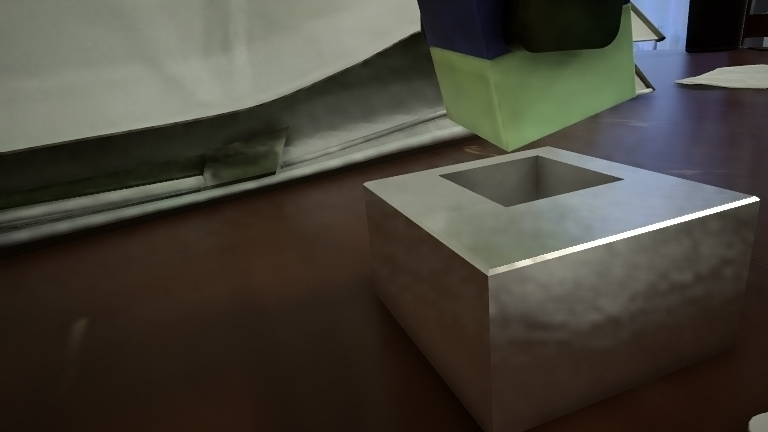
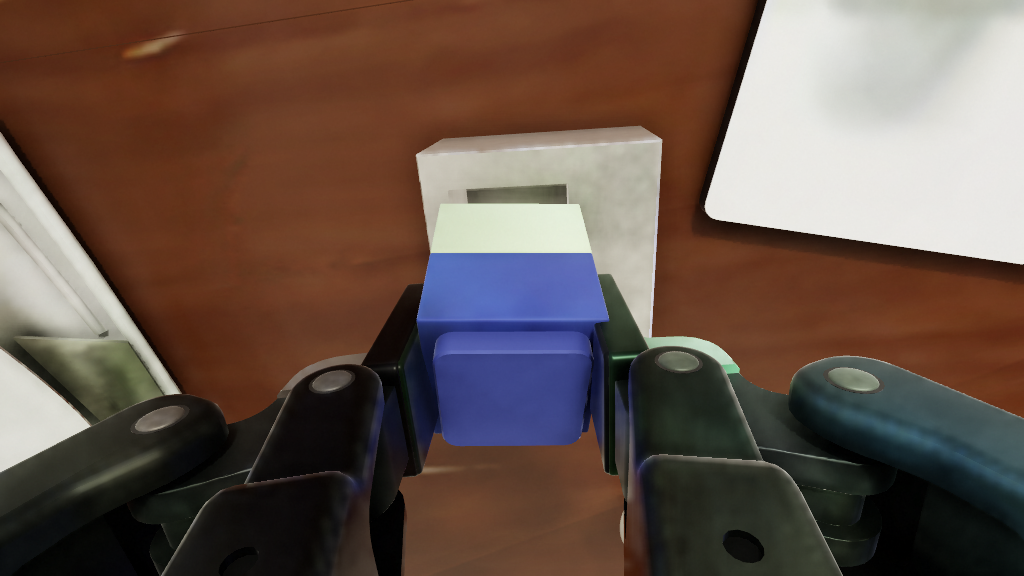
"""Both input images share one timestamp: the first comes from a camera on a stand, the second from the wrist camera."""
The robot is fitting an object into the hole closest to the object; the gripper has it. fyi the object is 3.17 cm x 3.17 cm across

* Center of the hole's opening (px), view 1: (524, 177)
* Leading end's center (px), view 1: (533, 109)
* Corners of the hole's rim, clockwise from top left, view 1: (437, 175), (537, 155), (625, 179), (506, 207)
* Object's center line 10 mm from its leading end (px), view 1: (526, 68)
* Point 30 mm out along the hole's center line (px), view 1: (524, 52)
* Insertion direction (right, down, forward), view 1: [0.10, 0.94, 0.34]
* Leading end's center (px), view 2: (509, 259)
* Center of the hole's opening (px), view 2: (511, 244)
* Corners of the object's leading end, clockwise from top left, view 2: (439, 202), (579, 203), (567, 307), (449, 308)
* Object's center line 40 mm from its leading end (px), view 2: (512, 387)
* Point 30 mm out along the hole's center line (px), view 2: (500, 288)
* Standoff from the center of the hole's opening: 16.9 mm
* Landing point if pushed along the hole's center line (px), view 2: (514, 238)
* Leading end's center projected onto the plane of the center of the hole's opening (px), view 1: (532, 176)
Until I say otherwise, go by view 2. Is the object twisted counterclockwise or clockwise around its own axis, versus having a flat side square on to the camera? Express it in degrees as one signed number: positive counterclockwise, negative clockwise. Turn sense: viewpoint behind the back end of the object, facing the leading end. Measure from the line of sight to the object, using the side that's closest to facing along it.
-2
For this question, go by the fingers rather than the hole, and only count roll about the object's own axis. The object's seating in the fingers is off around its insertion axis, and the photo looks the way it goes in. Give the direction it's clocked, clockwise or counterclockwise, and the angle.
clockwise, 4°
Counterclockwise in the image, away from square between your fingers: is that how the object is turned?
No
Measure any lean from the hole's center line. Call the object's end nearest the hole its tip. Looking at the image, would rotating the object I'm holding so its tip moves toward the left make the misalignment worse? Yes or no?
Yes
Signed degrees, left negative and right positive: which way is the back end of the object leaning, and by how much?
+9°
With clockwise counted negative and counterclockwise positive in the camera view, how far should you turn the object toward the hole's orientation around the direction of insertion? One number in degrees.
+5°
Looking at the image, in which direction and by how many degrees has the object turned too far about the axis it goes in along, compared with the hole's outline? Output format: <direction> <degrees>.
clockwise 5
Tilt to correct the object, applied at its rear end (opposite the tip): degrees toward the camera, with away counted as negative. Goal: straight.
13°
